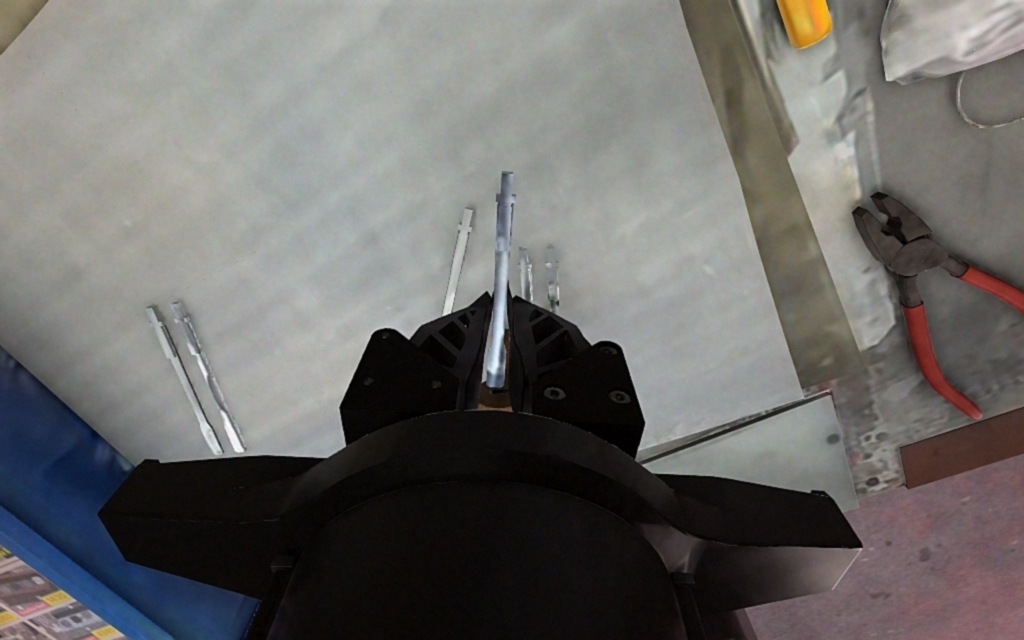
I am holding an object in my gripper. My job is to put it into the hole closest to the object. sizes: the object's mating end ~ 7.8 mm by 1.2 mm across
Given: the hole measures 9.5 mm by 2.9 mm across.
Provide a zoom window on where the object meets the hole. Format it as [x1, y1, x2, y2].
[460, 310, 560, 410]
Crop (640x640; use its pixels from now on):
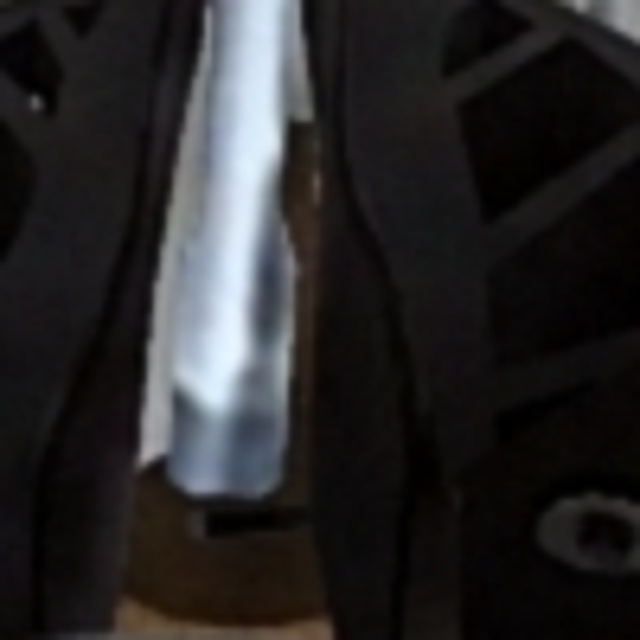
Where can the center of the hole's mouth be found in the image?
x=269, y=520
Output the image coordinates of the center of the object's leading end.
x=224, y=492
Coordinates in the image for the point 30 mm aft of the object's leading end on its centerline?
x=245, y=124
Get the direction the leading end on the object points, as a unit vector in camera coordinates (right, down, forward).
[-0.06, 0.85, 0.53]
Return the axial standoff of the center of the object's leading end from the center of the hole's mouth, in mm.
2.7 mm
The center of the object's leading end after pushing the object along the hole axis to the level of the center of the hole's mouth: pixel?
x=228, y=525
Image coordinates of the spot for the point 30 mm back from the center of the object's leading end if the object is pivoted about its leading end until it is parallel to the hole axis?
x=172, y=104
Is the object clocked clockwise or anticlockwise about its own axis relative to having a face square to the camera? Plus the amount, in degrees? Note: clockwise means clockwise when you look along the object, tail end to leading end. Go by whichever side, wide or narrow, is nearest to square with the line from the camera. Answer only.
Anticlockwise, 1 degree
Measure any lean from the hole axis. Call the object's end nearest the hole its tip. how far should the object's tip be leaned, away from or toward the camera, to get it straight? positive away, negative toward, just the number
-6°
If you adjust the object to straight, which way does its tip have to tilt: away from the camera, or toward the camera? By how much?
Toward the camera, 6 degrees
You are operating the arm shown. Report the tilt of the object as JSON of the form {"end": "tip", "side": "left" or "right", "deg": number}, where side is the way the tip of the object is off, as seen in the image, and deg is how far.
{"end": "tip", "side": "left", "deg": 8}
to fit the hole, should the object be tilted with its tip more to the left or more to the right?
right
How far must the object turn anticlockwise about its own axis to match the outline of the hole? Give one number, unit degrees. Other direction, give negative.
0
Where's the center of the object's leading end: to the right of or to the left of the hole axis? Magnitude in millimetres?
Left, 2.8 mm
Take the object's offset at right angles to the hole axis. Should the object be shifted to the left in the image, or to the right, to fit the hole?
It should be shifted to the right.
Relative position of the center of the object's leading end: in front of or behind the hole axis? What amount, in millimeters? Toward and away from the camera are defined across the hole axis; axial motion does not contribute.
0.0 mm
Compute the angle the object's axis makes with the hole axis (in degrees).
10 degrees
